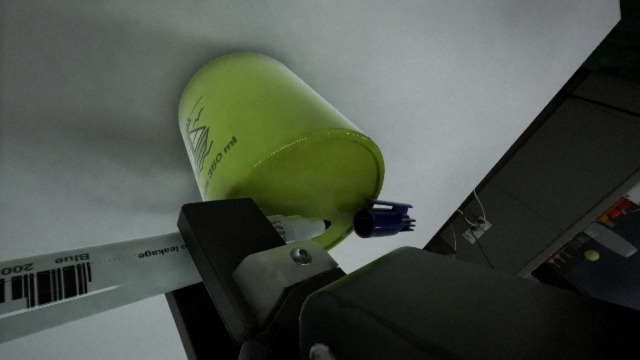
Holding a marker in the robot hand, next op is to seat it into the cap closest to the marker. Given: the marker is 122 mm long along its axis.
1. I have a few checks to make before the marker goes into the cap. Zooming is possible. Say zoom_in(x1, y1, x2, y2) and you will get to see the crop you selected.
zoom_in(250, 150, 390, 290)
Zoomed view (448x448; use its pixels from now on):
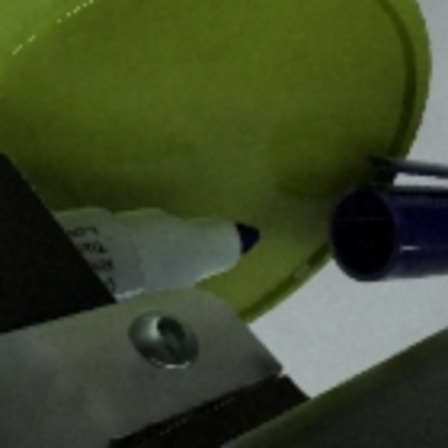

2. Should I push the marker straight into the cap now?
No. Tilt the marker's back end 8° up in the image and 7° away from the camera, pivoting on its leading end. Then guide it straight in.

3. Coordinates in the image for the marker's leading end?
(256, 234)

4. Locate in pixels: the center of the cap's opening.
(362, 232)

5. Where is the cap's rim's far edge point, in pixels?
(331, 233)

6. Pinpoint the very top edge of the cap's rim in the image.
(360, 190)

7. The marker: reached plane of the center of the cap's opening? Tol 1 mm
No

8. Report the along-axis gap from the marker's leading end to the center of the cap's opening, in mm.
23.0 mm

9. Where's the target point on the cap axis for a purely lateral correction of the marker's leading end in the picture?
(255, 235)

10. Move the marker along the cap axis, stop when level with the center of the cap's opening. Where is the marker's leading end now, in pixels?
(363, 232)
